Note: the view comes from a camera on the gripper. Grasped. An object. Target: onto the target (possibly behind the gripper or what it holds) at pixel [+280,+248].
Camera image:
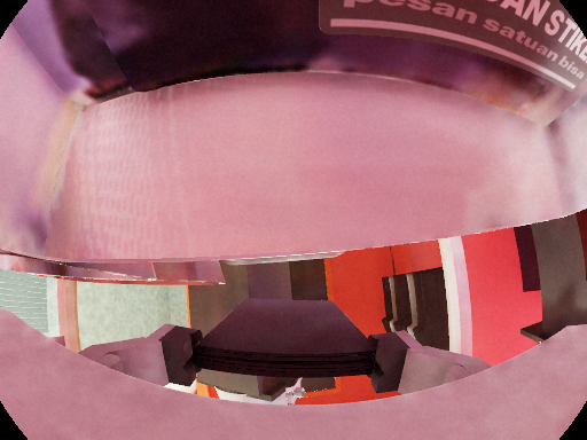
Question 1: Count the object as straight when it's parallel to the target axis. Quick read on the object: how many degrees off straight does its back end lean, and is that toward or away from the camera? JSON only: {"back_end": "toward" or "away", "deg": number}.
{"back_end": "away", "deg": 8.2}
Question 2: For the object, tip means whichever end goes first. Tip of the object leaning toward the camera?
Yes
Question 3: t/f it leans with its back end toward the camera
false
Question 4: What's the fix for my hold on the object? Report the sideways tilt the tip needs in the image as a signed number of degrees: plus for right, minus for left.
-6.3°
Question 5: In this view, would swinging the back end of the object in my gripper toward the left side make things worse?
Yes
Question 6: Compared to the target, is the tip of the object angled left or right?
Right.
